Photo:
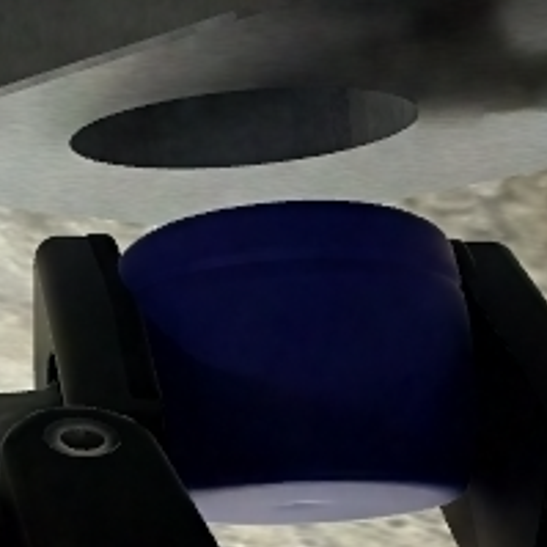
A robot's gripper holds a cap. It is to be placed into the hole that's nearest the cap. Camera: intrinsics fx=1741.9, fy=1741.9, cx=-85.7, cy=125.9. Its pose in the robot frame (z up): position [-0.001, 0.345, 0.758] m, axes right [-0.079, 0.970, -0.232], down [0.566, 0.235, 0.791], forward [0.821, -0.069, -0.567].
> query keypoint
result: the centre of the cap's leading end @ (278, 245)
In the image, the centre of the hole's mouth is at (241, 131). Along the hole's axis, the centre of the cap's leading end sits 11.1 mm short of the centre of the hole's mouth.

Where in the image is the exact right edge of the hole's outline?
(419, 115)

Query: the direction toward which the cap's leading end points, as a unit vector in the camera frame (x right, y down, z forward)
[-0.02, -0.93, 0.35]

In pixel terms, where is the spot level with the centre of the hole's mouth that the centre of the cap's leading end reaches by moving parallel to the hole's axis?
(267, 127)

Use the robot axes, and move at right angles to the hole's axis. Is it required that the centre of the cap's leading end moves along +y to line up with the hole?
no

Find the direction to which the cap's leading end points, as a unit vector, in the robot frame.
[-0.24, -0.26, -0.93]

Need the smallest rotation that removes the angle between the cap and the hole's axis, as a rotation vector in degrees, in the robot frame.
[-2, 7, -1]

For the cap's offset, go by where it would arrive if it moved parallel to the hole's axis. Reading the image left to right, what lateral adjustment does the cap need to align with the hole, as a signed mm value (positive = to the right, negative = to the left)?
-2.4 mm

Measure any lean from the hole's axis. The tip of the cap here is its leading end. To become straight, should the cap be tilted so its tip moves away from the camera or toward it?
It should be tilted so its tip moves toward the camera.
